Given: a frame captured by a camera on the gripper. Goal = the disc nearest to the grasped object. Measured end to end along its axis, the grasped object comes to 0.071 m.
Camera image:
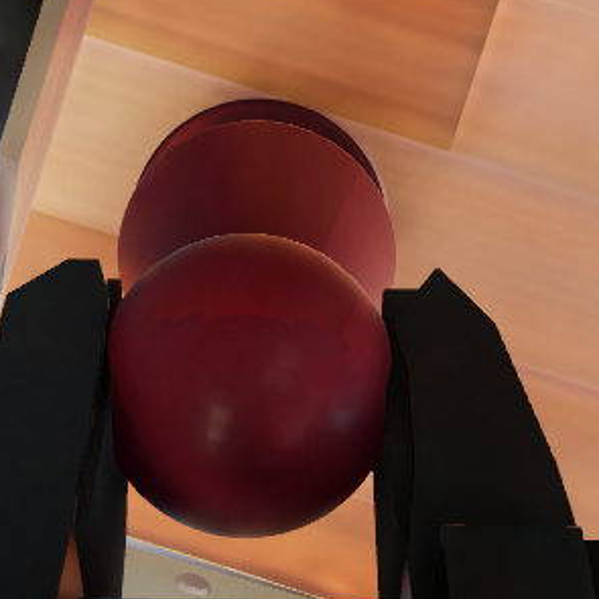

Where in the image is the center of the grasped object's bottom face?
(256, 256)

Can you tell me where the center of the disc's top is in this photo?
(258, 227)

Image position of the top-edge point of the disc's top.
(258, 96)

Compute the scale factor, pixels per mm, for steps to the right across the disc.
6.4

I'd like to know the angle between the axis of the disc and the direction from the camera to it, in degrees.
4°

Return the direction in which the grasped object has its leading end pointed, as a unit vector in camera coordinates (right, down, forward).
[0.02, -0.23, 0.97]

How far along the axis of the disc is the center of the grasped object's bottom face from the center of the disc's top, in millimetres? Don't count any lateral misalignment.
Hard to tell when looking along the axis: probably 13 to 36 mm. A look from the side would help.

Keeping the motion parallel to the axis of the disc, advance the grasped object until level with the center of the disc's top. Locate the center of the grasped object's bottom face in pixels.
(257, 244)

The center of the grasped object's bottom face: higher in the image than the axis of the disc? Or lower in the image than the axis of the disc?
Lower

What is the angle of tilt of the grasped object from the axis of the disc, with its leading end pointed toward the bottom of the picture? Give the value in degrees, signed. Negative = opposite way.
-9

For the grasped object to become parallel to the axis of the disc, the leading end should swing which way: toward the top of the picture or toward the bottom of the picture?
Down
